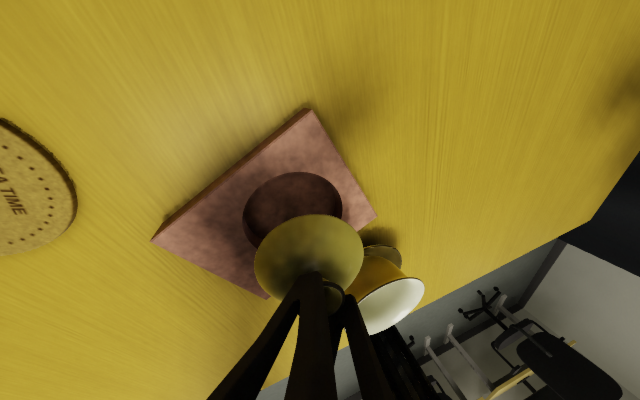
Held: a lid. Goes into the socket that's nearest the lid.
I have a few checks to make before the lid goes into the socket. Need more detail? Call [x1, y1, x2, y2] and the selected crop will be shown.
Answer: [160, 150, 370, 360]
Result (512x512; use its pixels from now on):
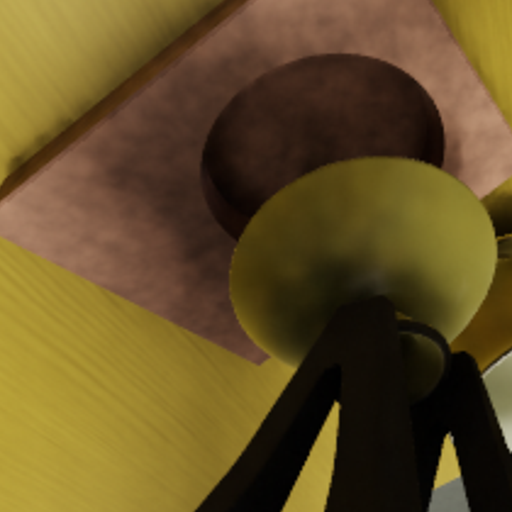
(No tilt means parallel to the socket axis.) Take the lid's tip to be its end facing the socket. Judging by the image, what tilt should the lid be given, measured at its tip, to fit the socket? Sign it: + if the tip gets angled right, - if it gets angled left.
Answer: -5°
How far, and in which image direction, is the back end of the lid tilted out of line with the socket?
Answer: 5° to the left
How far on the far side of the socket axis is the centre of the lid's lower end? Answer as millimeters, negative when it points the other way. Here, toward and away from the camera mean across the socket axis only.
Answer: +16
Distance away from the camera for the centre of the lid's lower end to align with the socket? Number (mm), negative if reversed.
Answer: -16
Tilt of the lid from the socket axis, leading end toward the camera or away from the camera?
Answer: Away
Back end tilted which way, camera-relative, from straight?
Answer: Toward the camera.
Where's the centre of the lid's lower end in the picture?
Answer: (369, 274)
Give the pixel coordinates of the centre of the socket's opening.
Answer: (332, 169)
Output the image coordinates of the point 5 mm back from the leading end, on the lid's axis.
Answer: (372, 286)
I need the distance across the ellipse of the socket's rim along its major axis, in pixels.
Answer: 250 px
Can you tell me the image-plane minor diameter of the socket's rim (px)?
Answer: 201 px
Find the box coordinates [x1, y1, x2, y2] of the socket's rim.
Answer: [200, 53, 444, 261]
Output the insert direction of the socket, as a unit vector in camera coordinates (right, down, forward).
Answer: [-0.30, -0.46, 0.83]
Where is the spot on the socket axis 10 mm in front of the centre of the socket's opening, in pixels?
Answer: (338, 187)
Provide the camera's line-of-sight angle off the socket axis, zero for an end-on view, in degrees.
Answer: 36°
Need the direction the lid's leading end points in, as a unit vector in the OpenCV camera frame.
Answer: [-0.19, -0.37, 0.91]
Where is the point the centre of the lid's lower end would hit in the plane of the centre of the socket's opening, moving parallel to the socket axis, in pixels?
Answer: (345, 206)
